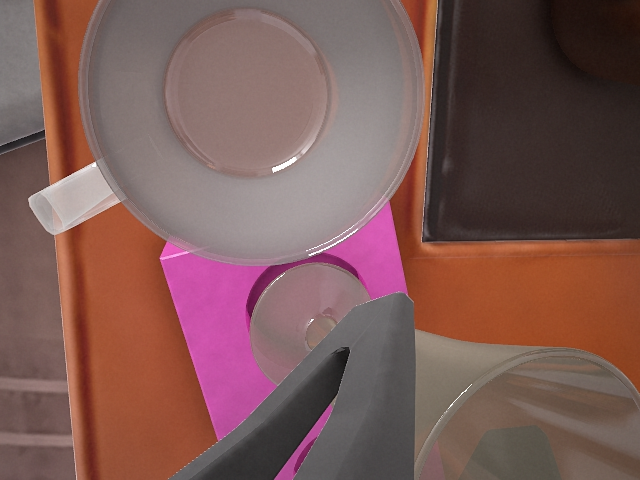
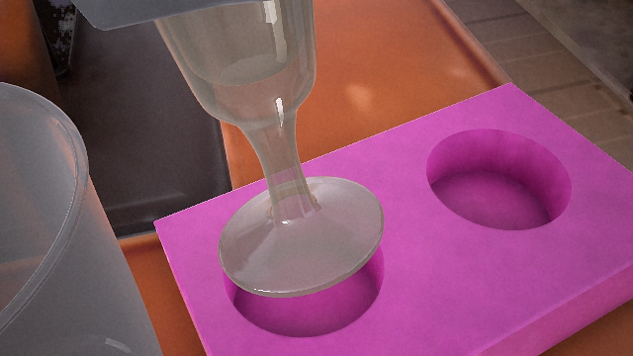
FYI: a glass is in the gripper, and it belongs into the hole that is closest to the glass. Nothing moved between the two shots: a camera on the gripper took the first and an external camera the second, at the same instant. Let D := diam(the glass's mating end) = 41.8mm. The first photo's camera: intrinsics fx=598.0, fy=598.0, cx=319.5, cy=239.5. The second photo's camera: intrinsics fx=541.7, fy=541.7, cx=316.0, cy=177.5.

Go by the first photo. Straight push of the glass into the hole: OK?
Not yet. Swing the glass's back end 15° left and 4° to the far side, pivoting on its leading end. Then push it straight in.
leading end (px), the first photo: [313, 327]
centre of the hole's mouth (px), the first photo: [309, 312]
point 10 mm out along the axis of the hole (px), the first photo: [313, 324]
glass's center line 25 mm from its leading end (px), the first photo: [344, 348]
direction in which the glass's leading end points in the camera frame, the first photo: [-0.36, -0.09, 0.93]
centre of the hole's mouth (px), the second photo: [303, 263]
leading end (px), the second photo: [301, 233]
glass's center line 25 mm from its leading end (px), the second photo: [274, 150]
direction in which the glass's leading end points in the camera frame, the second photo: [0.22, 0.80, 0.56]
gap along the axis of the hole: 13.2 mm
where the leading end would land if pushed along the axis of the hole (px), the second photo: [303, 264]
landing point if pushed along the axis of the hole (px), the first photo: [308, 312]
